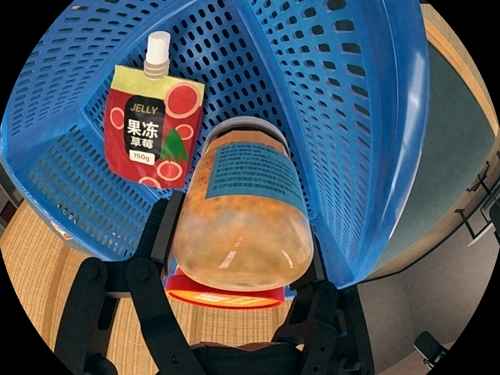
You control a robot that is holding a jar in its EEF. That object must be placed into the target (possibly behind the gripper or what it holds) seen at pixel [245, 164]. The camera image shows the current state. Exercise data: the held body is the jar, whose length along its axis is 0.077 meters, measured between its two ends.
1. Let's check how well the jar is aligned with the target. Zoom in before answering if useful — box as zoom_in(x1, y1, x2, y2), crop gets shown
zoom_in(90, 80, 370, 360)
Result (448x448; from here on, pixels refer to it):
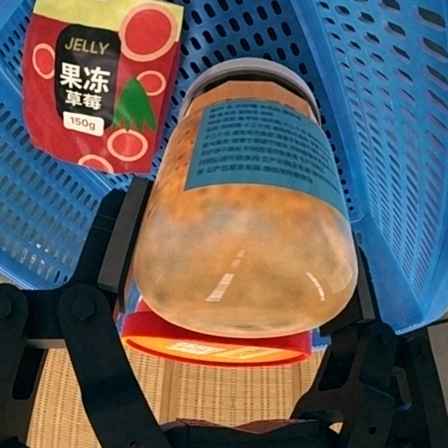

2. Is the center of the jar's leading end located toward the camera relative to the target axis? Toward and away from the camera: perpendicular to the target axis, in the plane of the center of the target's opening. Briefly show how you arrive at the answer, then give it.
Leading end at (249,142), target at (248,134)
Gap along the axis ≈ 10.9 mm
Pushed straight in, it lands at (250,128)
Its miss has a component of 6.7 px toward the camera
Scale that way ≈ 1.68 px/mm
Offset = 6.7 / 1.68 = 4.0 mm
=> Yes

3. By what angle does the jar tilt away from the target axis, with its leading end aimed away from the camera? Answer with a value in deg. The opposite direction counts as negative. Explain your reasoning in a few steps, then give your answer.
If it were straight, the jar would be seen about 39° from end-on
It's seen about 41° from end-on
Its tail end leans 41 - 39 = 2° away from the camera, so its leading end points toward the camera
=> -2

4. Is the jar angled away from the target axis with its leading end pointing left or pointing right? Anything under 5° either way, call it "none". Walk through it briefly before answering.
Leading end at (249,142)
50 mm back along its center line: (246,243)
If it were straight, that would be at (245,242)
The difference has a component of 0.8 px right
At about 3.1 px/mm, that's 0.8 / 3.1 = 0.3 mm
Its tail end leans asin(0.3 / 50) = 0° that way
=> none
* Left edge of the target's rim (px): (182,132)
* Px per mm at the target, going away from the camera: 1.6
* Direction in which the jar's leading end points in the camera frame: [0.01, -0.72, 0.69]
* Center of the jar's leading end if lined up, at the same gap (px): (247,149)
